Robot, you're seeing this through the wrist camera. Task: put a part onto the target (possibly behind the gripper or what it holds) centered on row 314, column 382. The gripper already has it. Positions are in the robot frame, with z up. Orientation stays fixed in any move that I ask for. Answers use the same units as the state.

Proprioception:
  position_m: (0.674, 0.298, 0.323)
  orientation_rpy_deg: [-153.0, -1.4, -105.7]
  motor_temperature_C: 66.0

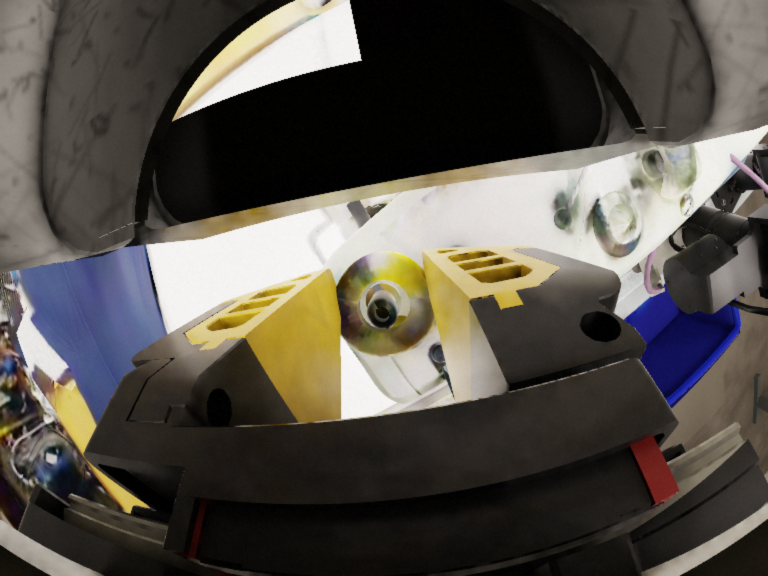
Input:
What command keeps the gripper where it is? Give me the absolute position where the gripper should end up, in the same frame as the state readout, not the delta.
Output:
(0.674, 0.298, 0.323)
